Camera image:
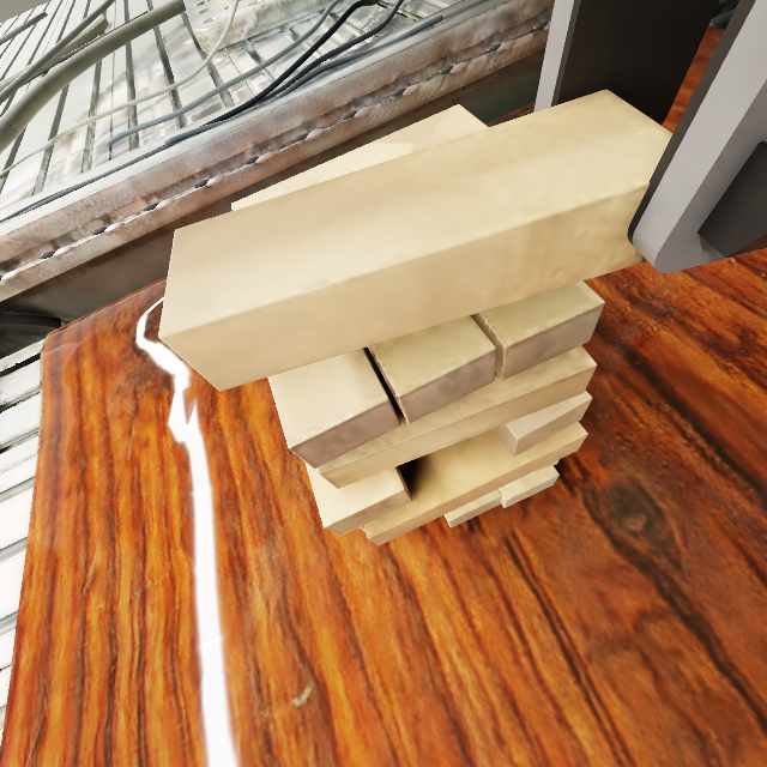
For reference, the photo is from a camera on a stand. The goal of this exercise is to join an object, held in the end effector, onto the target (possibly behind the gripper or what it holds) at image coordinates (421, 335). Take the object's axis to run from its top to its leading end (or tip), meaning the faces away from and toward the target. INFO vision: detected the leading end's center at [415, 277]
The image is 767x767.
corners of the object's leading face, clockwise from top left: [222, 292], [582, 178], [663, 257], [219, 392]
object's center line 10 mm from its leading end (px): [408, 229]
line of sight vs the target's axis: 38°
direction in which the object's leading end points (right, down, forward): [0.19, 0.51, 0.84]
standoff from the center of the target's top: 22.5 mm
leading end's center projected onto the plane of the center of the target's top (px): [429, 349]

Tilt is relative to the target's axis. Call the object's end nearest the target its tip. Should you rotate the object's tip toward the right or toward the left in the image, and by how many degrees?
Toward the right, 2°

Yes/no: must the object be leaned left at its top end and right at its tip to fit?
yes

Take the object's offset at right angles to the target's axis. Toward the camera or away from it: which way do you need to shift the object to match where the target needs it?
Away

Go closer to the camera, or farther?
Farther.

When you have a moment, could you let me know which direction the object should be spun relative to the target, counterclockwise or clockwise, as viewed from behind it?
Counterclockwise
